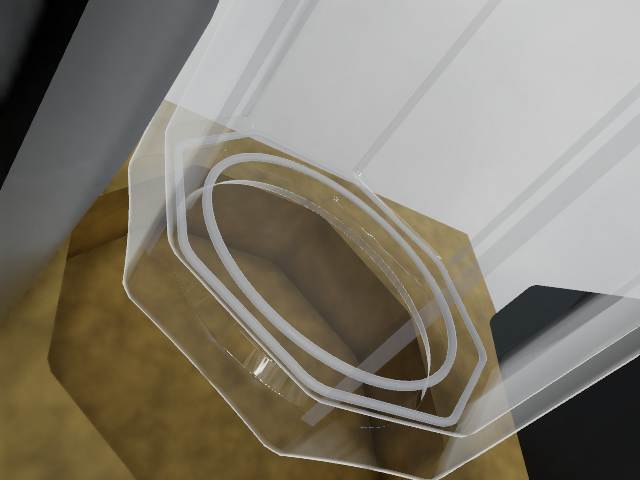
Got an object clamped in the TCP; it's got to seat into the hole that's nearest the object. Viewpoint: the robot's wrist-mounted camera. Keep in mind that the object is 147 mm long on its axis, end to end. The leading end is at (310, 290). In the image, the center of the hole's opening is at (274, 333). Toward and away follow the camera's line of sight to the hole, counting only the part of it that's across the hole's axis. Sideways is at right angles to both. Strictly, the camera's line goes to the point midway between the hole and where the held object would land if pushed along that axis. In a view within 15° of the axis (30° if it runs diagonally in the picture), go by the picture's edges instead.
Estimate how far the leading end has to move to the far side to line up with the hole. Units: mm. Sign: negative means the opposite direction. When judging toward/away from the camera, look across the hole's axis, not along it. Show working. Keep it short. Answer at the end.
Leading end at (310, 290), hole at (274, 333)
Gap along the axis ≈ 7.4 mm
Pushed straight in, it lands at (286, 314)
Its miss has a component of 22.4 px to the far side
Scale that way ≈ 4.01 px/mm
Offset = 22.4 / 4.01 = 5.6 mm
Answer: -5.6
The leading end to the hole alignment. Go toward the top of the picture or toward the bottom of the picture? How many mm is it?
1.0 mm down
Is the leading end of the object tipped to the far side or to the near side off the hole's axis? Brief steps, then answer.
If it were straight, the object would be seen about 51° from end-on
It's seen about 59° from end-on
Its rear end leans 59 - 51 = 8° to the far side, so its leading end points to the near side
Answer: near side
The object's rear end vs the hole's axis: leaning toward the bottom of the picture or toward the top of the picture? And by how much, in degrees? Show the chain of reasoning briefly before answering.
Leading end at (310, 290)
50 mm back along its center line: (528, 47)
If it were straight, that would be at (539, 66)
The difference has a component of 22.1 px toward the top of the picture
At about 7.91 px/mm, that's 22.1 / 7.91 = 2.8 mm
Its rear end leans asin(2.8 / 50) = 3° that way, so its leading end points toward the bottom of the picture
Answer: 3° up
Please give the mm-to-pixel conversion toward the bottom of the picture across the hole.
6.0
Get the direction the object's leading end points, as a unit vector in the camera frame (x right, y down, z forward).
[-0.58, 0.67, 0.46]
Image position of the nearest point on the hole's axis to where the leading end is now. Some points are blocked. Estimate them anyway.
(298, 310)
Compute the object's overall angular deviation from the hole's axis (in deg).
8
